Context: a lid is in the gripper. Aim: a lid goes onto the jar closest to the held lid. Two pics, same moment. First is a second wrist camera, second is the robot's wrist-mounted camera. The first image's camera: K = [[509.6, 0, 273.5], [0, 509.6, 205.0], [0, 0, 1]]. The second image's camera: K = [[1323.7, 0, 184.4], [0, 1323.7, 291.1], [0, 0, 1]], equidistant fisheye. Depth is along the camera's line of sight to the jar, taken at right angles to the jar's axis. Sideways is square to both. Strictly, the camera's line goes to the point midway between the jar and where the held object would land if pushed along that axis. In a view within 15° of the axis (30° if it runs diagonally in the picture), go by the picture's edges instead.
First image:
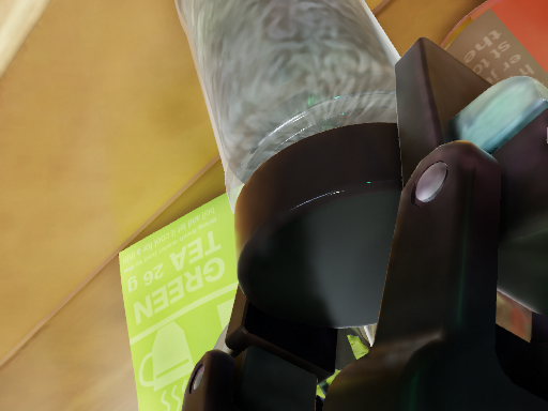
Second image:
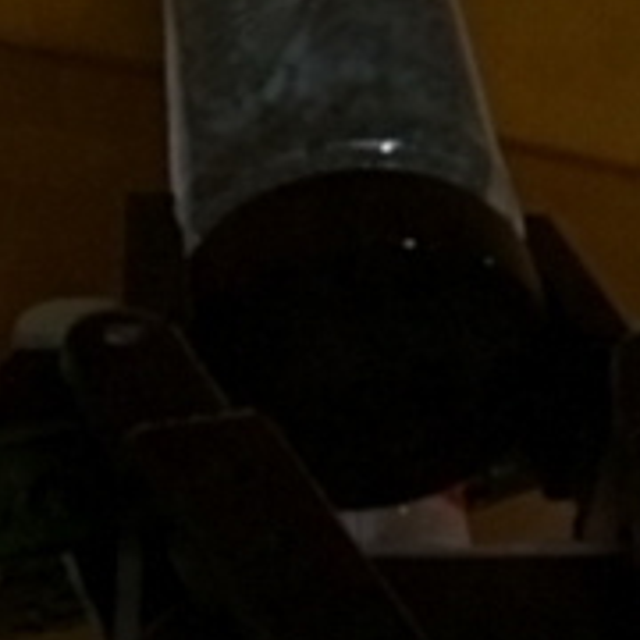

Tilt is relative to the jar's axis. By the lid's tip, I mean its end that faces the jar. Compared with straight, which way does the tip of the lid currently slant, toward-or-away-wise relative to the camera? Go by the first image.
Away from the camera
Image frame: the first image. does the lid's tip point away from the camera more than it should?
yes
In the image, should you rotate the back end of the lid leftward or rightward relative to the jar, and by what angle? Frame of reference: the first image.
Rightward, 8°
